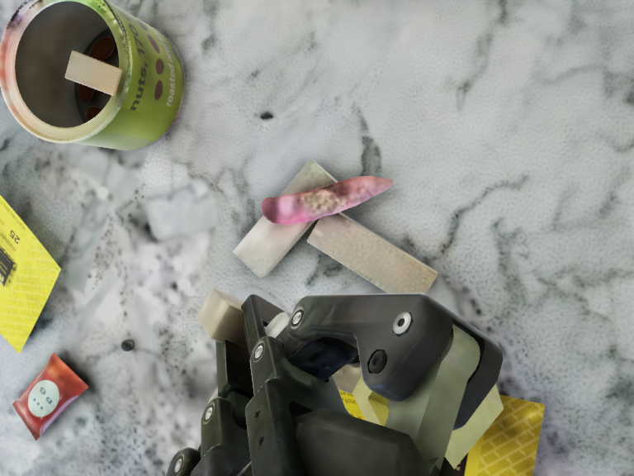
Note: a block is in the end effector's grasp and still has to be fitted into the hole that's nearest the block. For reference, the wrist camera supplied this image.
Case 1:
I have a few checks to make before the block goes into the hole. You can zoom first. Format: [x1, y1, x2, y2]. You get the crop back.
[190, 176, 490, 476]
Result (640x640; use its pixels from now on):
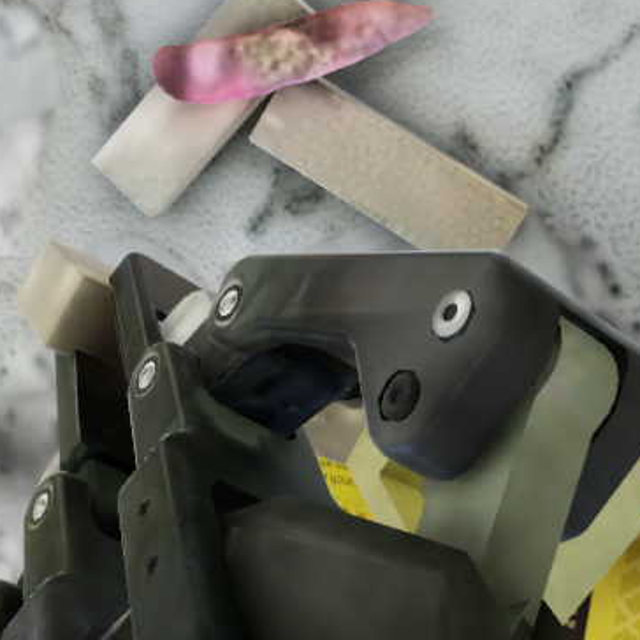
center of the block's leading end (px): (332, 412)
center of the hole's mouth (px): (414, 485)
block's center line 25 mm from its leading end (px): (248, 376)
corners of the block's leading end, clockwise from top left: (321, 362), (377, 407), (345, 467), (291, 417)
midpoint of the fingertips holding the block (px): (134, 319)
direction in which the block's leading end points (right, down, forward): [0.75, 0.44, 0.50]
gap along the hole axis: 30.2 mm
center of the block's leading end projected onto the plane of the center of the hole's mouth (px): (430, 454)
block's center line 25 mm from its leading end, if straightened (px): (242, 374)
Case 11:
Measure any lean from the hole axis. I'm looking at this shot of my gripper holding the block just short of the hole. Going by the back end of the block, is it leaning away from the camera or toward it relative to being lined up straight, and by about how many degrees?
Toward the camera, 6°
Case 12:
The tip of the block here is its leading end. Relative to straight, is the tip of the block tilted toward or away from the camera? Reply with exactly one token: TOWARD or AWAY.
AWAY
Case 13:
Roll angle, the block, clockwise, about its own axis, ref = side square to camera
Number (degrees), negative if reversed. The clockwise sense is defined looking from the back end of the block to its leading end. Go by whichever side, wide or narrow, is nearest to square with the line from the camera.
11
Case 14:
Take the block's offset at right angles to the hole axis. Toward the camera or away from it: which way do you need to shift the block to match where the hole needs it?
Away
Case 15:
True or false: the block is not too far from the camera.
True
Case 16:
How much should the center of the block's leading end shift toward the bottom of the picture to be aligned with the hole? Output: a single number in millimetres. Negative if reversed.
8.1
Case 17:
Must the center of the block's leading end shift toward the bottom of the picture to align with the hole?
yes
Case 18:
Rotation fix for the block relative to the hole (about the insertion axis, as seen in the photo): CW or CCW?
CW
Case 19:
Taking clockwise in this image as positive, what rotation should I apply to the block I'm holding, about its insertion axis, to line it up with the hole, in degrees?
+14°
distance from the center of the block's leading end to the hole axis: 8.3 mm
